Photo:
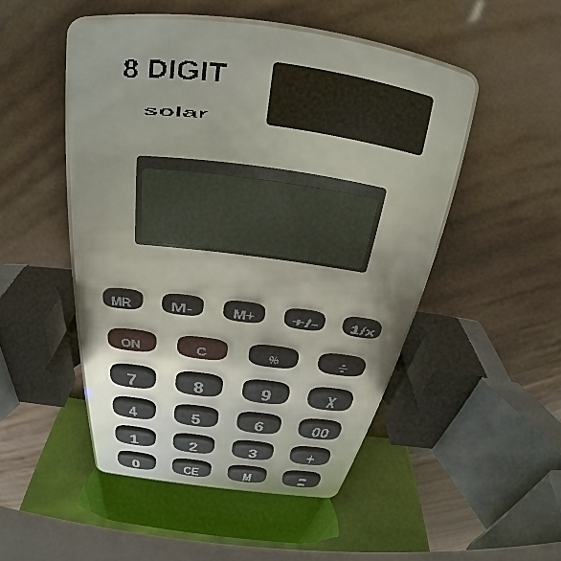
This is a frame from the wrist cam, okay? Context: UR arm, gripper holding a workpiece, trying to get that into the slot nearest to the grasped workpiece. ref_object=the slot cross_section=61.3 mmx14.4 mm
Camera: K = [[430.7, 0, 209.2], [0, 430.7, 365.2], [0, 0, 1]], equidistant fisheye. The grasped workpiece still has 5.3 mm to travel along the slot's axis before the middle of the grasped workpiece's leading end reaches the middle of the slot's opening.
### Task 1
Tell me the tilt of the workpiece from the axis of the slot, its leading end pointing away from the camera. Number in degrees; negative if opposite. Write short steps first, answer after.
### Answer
Leading end at [214, 479]
50 mm back along its center line: [252, 276]
If it were straight, that would be at [249, 290]
The difference has a component of 15.7 px farther from the camera
At about 3.41 px/mm, that's 15.7 / 3.41 = 4.6 mm
Its rear end leans asin(4.6 / 50) = 5° that way, so its leading end points closer to the camera
Answer: -5
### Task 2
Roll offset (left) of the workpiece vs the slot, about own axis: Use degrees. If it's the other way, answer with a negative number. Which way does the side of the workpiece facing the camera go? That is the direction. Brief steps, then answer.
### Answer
Across its leading end, its midline runs from [100, 462] to [327, 491]
Matched to the slot, that would run from [100, 462] to [327, 491]
So it's rolled about 0°
Answer: 0
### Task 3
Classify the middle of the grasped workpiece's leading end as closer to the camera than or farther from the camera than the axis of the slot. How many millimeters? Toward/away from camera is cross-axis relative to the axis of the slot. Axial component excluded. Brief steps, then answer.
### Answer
Leading end at [214, 479], slot at [210, 507]
Gap along the axis ≈ 5.3 mm
Pushed straight in, it lands at [212, 491]
Its miss has a component of 16.1 px farther from the camera
Scale that way ≈ 3.66 px/mm
Offset = 16.1 / 3.66 = 4.4 mm
Answer: 4.4 mm farther
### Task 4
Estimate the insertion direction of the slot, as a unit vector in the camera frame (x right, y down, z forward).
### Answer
[-0.09, 0.73, 0.67]
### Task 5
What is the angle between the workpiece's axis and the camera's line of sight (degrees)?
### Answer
38
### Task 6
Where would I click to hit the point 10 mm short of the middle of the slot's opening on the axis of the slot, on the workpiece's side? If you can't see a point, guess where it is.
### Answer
[214, 485]
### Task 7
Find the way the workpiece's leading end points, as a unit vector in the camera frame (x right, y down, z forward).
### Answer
[-0.11, 0.79, 0.60]
